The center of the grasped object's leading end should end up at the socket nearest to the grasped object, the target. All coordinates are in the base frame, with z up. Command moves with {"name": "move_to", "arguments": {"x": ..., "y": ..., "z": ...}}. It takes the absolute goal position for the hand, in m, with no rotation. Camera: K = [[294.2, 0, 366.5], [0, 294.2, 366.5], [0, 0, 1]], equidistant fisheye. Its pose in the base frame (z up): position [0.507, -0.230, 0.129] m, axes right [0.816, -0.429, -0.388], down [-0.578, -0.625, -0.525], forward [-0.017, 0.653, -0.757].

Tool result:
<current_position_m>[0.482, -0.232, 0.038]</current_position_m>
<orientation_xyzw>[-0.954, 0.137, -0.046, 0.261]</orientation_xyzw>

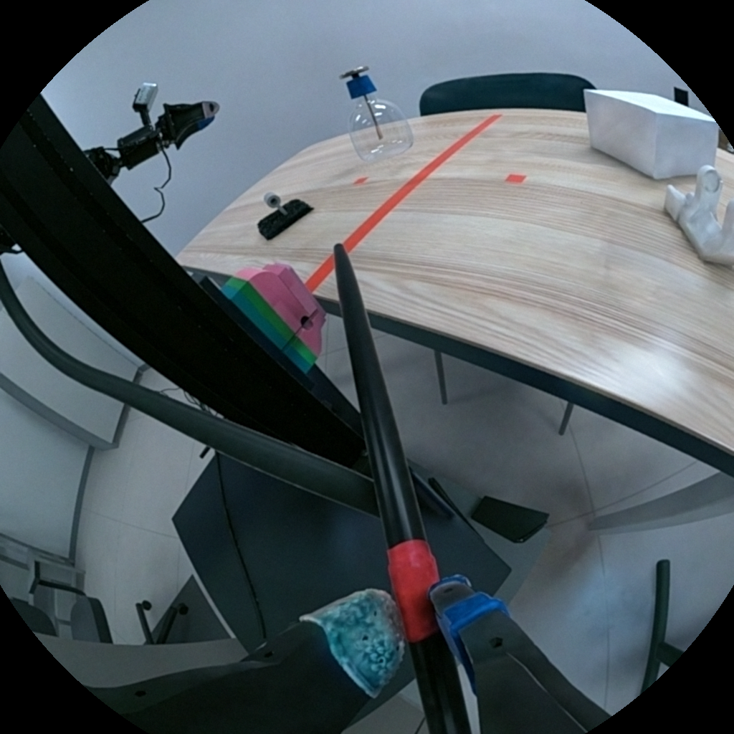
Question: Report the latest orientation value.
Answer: [-0.954, 0.137, -0.046, 0.261]
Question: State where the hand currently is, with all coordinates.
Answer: [0.482, -0.232, 0.038]
